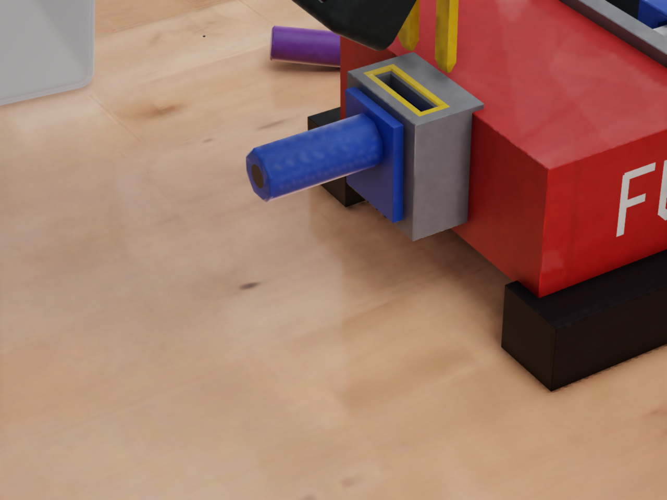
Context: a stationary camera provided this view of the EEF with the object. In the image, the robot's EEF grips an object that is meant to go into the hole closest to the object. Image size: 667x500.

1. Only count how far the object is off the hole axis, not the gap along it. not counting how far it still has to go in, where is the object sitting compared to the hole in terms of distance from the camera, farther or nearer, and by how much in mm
farther, 15 mm

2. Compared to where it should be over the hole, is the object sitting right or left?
right

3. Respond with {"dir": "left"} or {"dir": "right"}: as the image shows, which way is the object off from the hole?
{"dir": "right"}

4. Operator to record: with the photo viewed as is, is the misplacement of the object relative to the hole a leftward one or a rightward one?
Rightward

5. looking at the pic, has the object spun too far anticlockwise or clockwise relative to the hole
anticlockwise

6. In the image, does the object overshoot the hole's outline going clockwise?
No.

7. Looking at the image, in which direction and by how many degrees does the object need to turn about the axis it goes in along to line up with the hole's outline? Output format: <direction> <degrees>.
clockwise 7
